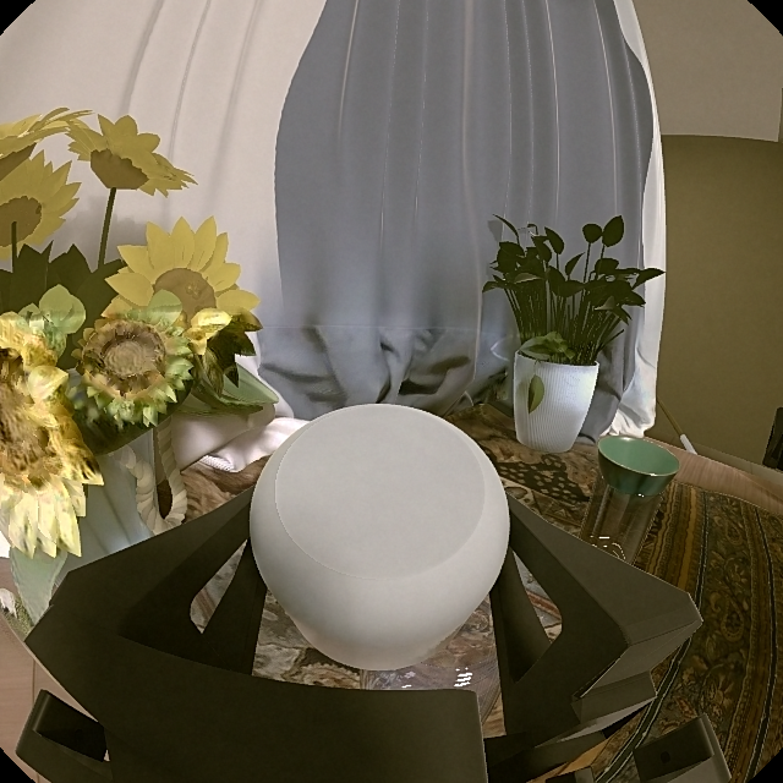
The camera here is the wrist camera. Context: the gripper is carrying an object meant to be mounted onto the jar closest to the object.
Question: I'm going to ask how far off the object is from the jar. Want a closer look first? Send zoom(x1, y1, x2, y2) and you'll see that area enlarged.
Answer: zoom(230, 303, 710, 783)
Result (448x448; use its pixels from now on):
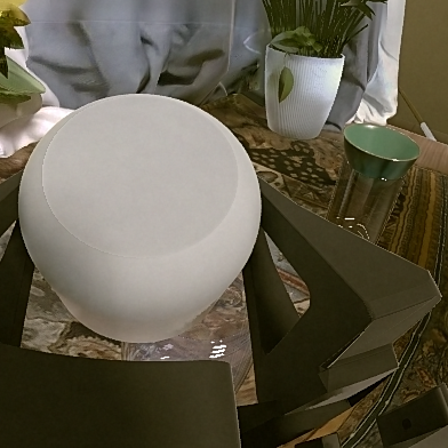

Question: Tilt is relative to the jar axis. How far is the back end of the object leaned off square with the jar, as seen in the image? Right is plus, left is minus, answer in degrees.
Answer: 3°

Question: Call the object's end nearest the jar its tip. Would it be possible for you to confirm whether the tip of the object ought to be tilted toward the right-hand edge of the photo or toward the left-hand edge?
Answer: It ought to be tilted toward the right-hand edge.

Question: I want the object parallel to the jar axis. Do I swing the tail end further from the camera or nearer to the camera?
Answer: further

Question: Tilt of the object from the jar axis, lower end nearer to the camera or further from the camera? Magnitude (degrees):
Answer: further, 25 degrees

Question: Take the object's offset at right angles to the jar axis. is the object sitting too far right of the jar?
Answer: no
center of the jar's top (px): [202, 288]
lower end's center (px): [139, 257]
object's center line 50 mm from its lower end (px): [139, 198]
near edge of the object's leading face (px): [121, 341]
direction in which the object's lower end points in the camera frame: [-0.03, 0.75, 0.66]
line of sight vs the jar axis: 40 degrees
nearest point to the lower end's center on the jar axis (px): [208, 261]
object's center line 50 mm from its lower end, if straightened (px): [143, 148]
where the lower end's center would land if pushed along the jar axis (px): [138, 285]
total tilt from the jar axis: 25 degrees
